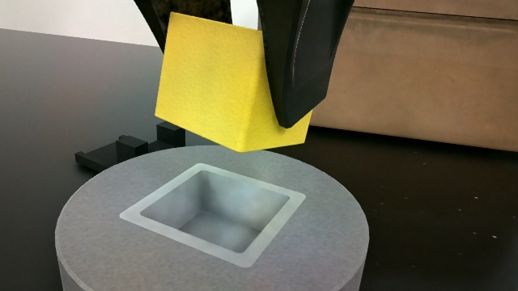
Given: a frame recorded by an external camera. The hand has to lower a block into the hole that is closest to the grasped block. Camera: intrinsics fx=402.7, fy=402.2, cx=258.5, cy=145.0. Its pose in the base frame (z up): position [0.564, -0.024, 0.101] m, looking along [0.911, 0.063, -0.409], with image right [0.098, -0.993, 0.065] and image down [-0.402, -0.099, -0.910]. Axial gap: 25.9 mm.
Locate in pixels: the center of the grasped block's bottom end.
(231, 129)
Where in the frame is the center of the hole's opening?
(218, 204)
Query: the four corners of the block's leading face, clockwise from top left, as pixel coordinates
(152, 115), (226, 113), (305, 143), (239, 153)
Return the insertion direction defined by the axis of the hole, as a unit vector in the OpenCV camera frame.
[-0.06, 0.91, 0.41]
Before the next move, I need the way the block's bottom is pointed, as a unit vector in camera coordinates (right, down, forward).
[-0.21, 0.94, 0.25]
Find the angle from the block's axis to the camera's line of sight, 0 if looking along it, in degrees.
77 degrees
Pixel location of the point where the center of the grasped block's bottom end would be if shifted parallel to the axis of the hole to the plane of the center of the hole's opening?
(228, 200)
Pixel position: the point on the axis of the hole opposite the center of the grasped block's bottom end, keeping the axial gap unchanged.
(220, 133)
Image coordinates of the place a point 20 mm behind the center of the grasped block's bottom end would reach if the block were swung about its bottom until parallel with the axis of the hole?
(234, 67)
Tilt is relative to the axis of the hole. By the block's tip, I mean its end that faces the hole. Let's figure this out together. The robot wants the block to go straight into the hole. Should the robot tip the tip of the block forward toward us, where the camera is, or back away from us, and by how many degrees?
Back away from us, 8 degrees.
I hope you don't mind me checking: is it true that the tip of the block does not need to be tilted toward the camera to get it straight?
Yes
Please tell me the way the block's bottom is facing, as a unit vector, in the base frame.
[-0.17, 0.13, -0.98]
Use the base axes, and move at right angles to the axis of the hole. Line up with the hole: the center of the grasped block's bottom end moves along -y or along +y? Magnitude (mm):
+y, 2.8 mm
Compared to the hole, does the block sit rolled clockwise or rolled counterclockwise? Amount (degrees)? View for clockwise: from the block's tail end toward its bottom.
clockwise, 12 degrees
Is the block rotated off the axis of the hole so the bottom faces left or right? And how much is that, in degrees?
left, 9 degrees
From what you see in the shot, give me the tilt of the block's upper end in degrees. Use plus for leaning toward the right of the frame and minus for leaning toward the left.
9°
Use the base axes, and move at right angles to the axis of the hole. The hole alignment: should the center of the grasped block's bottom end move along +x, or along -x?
-x
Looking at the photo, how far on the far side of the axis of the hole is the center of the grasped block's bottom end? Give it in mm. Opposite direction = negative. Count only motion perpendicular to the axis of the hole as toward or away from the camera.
3.2
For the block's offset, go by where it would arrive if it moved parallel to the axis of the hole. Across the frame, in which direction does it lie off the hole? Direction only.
right
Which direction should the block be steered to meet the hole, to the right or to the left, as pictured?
It should be steered to the left.
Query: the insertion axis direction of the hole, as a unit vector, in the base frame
[0.00, 0.00, -1.00]
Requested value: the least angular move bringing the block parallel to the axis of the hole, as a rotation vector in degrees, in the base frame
[-8, -10, 0]
